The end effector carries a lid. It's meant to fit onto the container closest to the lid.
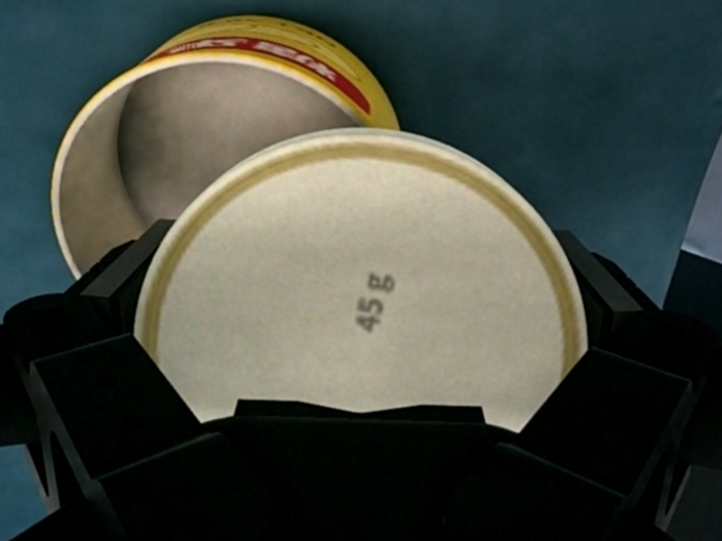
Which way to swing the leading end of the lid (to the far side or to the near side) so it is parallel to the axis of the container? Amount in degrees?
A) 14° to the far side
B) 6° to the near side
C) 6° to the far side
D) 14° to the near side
D

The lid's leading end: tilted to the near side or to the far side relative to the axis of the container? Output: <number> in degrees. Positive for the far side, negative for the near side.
14

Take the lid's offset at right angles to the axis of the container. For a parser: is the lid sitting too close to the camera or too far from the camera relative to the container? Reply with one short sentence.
It is too far from the camera.

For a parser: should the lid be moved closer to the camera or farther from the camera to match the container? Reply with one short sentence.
It should be moved closer to the camera.

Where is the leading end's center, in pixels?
(359, 339)

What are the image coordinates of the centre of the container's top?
(229, 230)

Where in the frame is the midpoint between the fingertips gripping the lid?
(362, 258)

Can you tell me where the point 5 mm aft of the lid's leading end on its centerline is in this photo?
(359, 350)

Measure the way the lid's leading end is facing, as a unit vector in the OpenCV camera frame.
[0.01, -0.20, 0.98]

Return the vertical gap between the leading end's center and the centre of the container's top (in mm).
20.8 mm

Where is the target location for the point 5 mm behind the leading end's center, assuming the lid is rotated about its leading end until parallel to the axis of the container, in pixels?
(358, 356)

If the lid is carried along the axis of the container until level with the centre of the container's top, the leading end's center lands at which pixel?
(364, 276)
